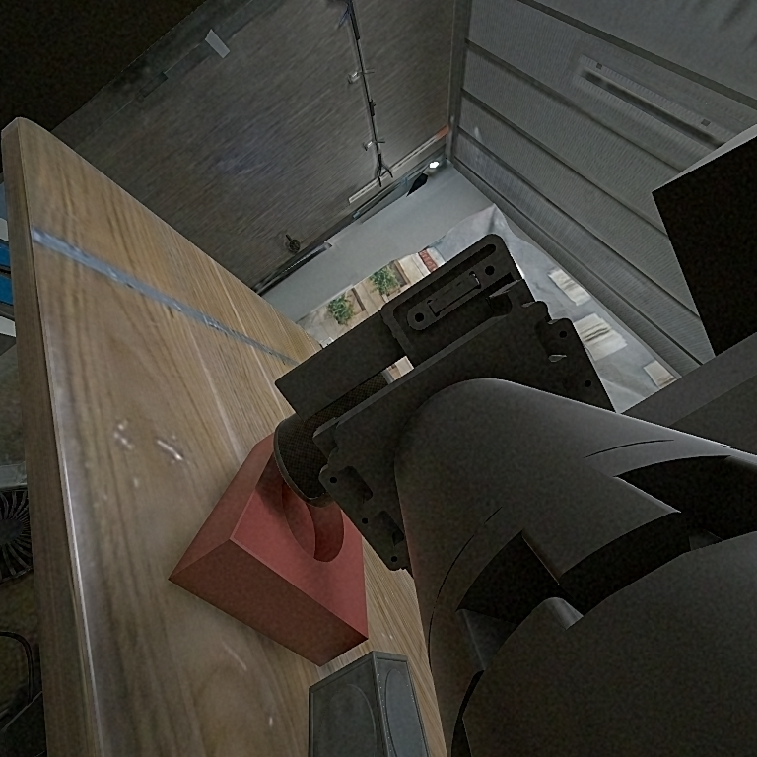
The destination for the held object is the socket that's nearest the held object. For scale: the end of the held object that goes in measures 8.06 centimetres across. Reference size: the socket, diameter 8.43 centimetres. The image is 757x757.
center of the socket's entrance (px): (316, 506)
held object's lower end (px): (305, 461)
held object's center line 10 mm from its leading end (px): (315, 455)
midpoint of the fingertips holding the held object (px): (370, 424)
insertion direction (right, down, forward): [-0.83, 0.56, 0.07]
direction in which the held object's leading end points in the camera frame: [-0.83, 0.55, 0.06]
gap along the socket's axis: 20.4 mm
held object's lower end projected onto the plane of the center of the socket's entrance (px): (286, 474)
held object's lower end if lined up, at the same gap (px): (334, 495)

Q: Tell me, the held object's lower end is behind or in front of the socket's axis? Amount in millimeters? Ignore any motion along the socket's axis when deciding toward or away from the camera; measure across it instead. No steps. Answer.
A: in front, 17.8 mm
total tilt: 1°
